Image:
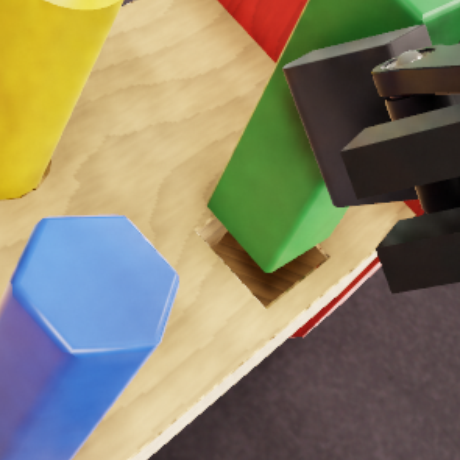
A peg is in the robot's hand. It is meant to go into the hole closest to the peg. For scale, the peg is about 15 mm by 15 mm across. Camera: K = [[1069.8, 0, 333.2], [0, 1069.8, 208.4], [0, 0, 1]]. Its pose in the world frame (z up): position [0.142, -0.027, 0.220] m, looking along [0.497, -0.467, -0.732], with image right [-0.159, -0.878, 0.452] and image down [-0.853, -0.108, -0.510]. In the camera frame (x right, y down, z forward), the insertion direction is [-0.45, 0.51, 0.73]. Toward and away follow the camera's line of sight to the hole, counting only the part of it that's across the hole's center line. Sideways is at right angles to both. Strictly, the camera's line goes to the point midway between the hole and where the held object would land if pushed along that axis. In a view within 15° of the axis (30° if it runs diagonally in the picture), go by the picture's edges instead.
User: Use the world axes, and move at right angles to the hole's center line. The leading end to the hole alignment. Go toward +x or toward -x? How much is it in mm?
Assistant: 3.2 mm -x
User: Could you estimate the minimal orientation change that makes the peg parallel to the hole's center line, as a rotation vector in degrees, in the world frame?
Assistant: [4, -4, 0]
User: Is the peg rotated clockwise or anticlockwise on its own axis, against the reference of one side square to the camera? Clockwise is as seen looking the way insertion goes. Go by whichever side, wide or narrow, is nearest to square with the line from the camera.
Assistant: Clockwise
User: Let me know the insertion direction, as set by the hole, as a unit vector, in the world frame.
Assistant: [0.00, 0.00, -1.00]
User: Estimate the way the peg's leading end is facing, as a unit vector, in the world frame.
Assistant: [-0.08, -0.07, -0.99]
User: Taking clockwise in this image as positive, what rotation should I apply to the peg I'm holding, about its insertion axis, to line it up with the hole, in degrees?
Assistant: -5°
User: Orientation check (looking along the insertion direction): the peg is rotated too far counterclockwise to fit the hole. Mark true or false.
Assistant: False
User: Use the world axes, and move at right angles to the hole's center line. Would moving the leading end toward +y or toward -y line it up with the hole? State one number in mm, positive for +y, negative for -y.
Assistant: 0.5
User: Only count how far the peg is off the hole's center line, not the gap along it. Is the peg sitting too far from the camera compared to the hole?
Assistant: Yes
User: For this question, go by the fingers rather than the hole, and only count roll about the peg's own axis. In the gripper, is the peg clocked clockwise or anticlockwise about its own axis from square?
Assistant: Clockwise
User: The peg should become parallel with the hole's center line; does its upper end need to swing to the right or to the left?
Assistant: Right
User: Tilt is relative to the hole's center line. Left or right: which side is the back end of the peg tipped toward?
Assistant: Left
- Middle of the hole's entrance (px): x=264, y=243
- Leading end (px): x=267, y=222
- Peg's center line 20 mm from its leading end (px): x=314, y=141
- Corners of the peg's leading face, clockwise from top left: x=201, y=206, x=270, y=170, x=331, y=237, x=264, y=278
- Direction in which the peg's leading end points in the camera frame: [-0.38, 0.58, 0.72]
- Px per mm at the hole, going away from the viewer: 5.1
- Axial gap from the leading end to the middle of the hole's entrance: 1.1 mm
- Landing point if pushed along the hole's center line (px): x=264, y=226
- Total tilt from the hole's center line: 6°
